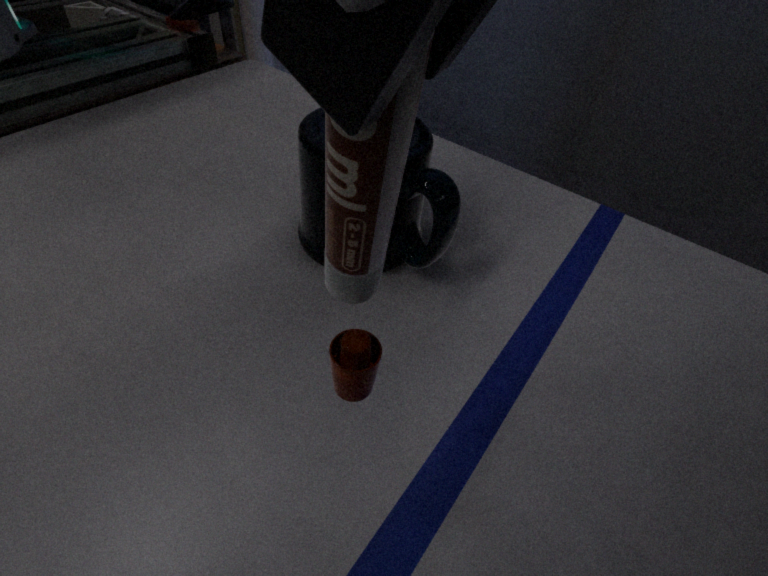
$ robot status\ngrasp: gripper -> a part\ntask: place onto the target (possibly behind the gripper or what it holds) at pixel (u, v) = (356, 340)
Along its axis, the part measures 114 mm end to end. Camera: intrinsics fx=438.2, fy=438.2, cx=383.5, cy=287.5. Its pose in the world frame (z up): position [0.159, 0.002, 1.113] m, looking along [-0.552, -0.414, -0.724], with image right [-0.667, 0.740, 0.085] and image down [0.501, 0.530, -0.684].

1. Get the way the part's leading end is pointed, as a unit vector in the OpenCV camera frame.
[-0.12, 0.48, 0.87]
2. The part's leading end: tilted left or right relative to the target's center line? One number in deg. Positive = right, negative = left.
-2
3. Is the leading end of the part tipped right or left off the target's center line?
left
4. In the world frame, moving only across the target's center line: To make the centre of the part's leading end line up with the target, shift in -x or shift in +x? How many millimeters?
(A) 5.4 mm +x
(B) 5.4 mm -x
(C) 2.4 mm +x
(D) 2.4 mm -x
A
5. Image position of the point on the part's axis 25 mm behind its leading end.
[357, 233]
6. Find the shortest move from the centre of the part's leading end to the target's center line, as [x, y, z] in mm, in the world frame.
[5.4, 8.2, 0.0]
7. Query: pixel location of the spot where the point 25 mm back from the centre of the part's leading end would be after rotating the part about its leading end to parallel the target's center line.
[355, 216]
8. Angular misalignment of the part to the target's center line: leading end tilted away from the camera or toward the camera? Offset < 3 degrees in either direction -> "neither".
away
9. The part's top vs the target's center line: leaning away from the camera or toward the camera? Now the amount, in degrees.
toward, 14 degrees
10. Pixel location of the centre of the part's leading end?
[352, 279]
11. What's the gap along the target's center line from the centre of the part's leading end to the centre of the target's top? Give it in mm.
19.0 mm
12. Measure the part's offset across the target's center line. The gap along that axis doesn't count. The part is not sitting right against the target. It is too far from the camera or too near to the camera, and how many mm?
Too far from the camera, by 9.5 mm.
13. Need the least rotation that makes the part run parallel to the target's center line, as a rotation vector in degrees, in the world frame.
[11, -9, 0]
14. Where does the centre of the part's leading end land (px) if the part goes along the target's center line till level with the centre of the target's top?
[350, 317]
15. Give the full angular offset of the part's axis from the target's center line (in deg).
14 degrees
